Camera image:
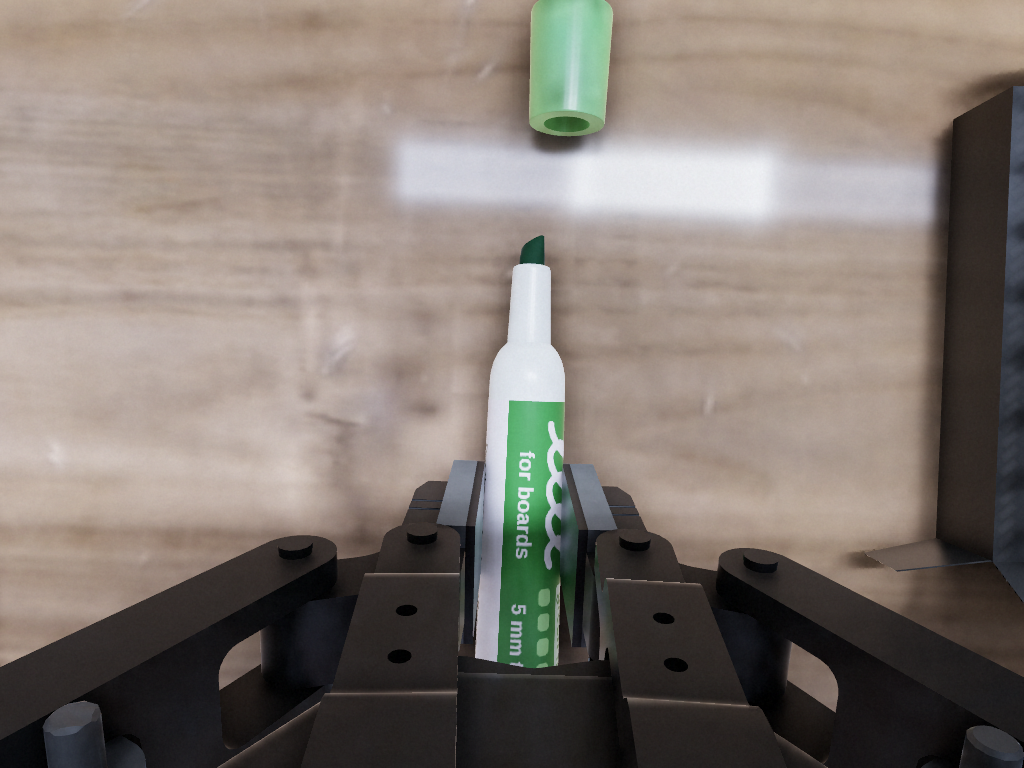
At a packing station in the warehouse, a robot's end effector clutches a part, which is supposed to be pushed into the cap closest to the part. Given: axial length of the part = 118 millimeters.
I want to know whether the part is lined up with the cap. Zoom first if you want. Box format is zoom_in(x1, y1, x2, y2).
zoom_in(460, 90, 780, 410)
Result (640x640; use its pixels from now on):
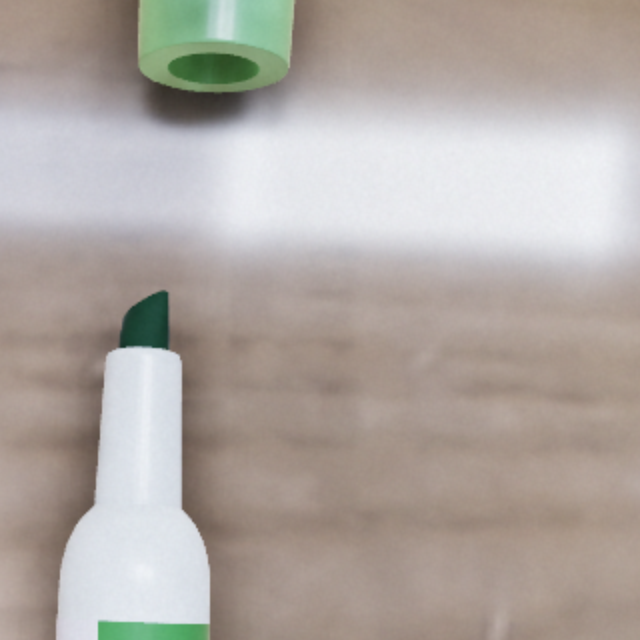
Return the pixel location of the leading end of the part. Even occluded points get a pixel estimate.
(154, 291)
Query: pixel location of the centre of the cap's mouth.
(213, 68)
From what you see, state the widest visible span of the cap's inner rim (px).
91 px
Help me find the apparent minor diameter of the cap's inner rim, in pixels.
31 px
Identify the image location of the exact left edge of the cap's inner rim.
(167, 67)
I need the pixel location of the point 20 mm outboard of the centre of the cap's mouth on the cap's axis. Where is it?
(204, 261)
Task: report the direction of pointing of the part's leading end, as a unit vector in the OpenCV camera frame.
[0.04, -1.00, 0.01]
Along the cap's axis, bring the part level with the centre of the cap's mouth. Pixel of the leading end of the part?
(164, 75)
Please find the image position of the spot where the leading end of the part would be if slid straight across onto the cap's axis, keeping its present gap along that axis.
(203, 288)
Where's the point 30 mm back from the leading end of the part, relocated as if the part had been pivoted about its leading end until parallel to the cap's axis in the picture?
(140, 573)
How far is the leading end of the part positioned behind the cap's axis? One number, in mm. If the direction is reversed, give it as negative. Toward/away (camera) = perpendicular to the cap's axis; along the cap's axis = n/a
3
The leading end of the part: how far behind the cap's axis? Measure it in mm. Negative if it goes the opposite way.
3
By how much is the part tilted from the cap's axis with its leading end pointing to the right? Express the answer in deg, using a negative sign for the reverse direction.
0
